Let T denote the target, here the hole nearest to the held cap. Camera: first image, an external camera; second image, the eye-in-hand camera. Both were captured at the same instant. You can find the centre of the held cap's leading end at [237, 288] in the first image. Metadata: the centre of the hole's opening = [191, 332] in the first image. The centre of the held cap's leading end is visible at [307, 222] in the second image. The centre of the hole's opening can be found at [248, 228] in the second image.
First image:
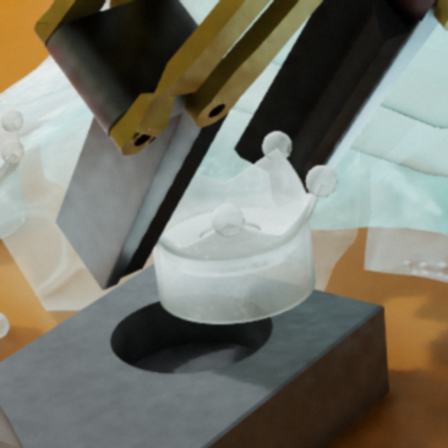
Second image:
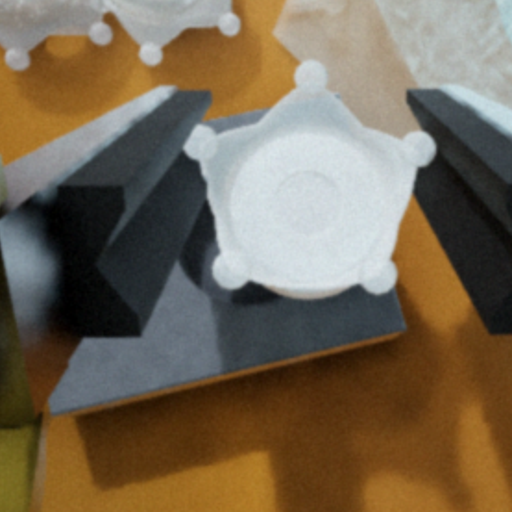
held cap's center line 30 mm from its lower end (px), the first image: [223, 175]
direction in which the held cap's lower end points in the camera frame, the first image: [0.12, 0.91, 0.40]
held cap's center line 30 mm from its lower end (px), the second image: [308, 175]
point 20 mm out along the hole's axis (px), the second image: [239, 204]
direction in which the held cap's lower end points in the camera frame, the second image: [0.00, 0.35, 0.94]
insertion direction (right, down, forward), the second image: [0.00, 0.32, 0.95]
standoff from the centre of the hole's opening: 5.7 mm
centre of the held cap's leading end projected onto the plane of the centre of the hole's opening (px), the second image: [307, 228]
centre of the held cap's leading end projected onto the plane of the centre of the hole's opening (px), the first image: [239, 309]
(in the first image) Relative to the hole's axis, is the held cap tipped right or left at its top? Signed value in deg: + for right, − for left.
-1.0
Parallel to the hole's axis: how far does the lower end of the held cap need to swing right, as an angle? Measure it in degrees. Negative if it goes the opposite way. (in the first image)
-1.0
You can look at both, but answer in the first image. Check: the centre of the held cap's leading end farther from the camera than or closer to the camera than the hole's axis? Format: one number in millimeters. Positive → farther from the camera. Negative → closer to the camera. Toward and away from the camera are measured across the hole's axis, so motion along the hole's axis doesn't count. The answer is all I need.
9.2
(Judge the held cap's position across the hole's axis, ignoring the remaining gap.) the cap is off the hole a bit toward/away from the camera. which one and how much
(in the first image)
away, 9.2 mm
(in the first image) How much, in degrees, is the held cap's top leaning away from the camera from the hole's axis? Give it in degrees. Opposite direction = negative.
1.5
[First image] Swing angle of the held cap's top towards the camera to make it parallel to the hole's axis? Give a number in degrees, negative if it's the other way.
1.5
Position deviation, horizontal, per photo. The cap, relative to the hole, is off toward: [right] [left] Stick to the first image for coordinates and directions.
Right
